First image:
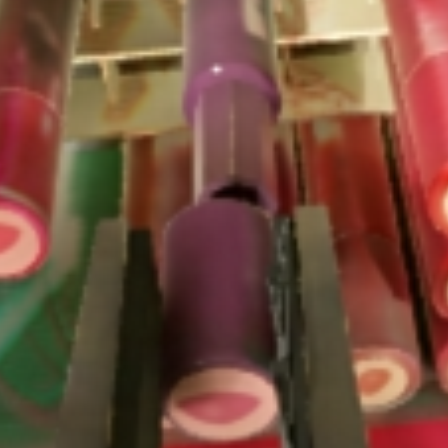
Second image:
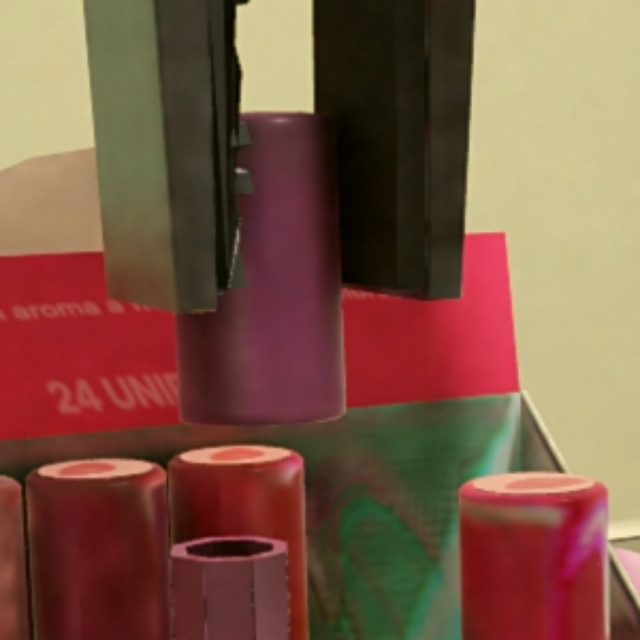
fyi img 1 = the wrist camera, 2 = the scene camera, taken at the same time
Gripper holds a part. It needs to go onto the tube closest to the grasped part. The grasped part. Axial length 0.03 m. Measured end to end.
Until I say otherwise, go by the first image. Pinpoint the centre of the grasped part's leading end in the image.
(221, 241)
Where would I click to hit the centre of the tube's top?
(235, 208)
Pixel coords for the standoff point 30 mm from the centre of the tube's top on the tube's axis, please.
(240, 347)
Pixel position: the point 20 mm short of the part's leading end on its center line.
(222, 345)
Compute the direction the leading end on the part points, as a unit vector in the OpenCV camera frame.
[0.01, -0.58, 0.82]
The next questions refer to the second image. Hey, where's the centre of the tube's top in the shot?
(229, 548)
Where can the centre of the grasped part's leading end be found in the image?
(262, 418)
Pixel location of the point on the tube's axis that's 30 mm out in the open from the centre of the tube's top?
(218, 261)
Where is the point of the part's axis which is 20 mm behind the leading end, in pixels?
(254, 219)
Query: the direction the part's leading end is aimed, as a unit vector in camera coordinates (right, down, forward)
[0.03, 0.99, 0.14]
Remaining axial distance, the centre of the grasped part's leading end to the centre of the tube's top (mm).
14.2 mm
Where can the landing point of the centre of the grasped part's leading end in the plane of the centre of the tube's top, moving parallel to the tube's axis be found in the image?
(267, 556)
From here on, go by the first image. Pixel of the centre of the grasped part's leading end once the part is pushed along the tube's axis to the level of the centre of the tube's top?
(220, 179)
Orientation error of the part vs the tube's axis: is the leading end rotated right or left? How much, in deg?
1° right
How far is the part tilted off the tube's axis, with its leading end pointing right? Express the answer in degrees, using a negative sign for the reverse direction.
1
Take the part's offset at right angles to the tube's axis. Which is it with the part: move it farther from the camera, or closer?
Move it farther from the camera, 5.7 mm.
